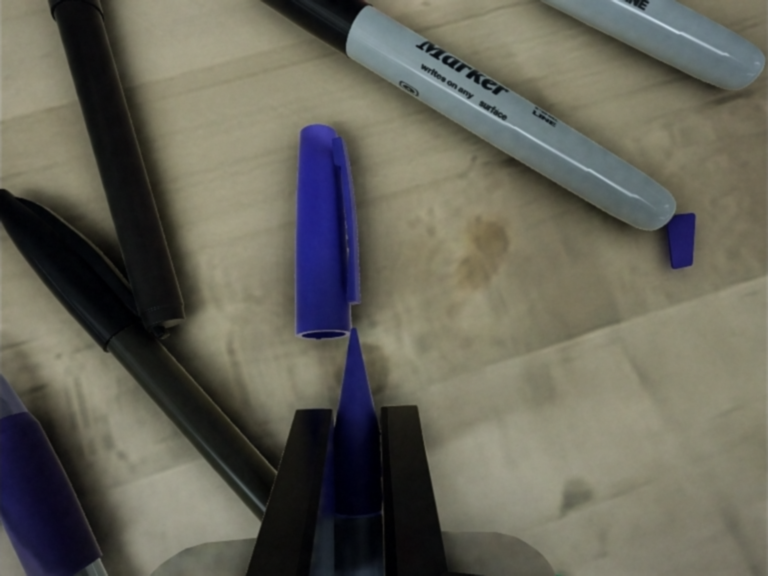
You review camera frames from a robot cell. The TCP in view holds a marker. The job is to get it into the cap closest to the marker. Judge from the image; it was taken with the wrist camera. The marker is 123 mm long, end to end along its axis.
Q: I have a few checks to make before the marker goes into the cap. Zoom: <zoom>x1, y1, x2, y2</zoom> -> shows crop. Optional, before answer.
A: <zoom>230, 260, 460, 490</zoom>
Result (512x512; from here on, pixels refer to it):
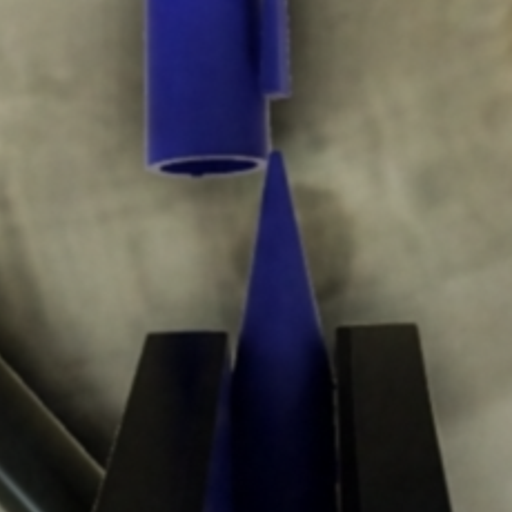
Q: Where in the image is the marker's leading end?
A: [275, 150]
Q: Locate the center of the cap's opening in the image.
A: [209, 167]
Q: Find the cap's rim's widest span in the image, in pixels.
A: 99 px
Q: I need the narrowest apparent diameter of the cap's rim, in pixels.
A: 16 px
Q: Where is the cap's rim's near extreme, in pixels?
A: [207, 158]
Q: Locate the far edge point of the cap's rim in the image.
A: [210, 174]
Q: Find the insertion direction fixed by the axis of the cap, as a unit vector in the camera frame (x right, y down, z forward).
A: [-0.06, -0.96, 0.26]
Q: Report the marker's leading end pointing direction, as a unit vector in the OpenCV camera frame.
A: [-0.05, -0.97, 0.25]
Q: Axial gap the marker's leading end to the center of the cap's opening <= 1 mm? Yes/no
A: Yes
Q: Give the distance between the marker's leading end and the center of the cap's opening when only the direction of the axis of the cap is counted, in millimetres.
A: 0 mm
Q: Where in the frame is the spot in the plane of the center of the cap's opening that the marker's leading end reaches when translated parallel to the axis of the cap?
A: [275, 146]
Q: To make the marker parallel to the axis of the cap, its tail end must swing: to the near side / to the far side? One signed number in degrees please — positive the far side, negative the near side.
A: 0
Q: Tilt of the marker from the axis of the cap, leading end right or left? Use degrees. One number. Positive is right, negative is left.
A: 1
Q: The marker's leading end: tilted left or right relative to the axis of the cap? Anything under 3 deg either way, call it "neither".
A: neither
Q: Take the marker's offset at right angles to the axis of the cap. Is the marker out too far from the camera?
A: No
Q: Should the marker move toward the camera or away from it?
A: away
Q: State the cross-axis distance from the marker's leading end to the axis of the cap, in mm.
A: 11 mm
